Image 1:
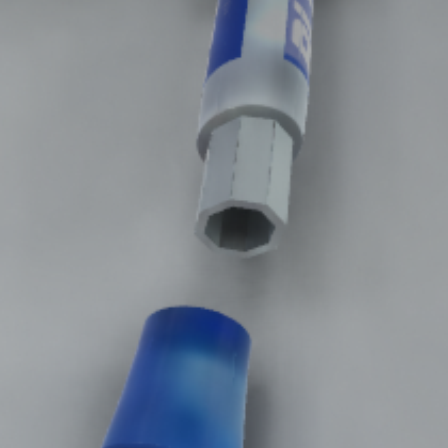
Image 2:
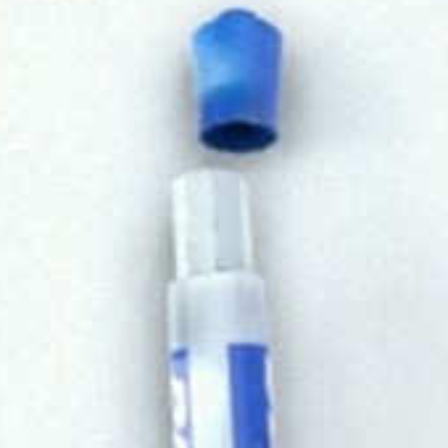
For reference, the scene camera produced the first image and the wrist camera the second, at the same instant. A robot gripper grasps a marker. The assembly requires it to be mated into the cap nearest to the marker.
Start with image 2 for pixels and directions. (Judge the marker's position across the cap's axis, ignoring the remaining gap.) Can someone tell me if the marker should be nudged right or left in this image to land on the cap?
It should be nudged right.

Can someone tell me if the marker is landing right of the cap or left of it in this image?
It's landing left of it.

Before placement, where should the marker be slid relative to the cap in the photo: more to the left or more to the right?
It should be slid more to the right.

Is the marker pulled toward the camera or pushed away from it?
pulled

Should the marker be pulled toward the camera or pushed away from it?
pushed

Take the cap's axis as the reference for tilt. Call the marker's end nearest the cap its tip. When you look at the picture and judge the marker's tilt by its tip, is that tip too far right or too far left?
The tip is too far left.
